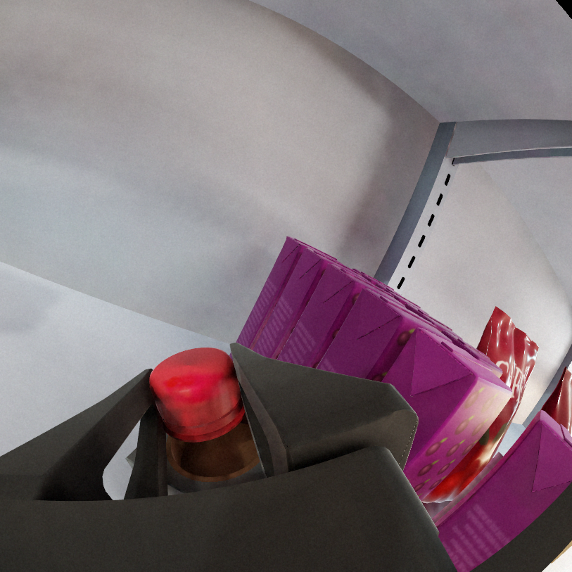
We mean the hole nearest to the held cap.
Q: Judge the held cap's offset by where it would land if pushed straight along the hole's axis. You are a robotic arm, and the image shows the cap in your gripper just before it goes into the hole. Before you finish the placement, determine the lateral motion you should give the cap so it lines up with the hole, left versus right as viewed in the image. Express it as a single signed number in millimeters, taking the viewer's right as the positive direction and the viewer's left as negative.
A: +1.8 mm

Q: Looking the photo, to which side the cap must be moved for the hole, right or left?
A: Right

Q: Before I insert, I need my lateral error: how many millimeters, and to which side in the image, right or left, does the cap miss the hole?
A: 1.8 mm, left

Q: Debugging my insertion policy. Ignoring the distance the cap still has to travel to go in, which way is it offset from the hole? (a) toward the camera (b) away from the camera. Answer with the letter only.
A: b

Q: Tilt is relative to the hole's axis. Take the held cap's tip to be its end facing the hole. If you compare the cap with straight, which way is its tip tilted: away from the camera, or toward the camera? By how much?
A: Toward the camera, 5 degrees
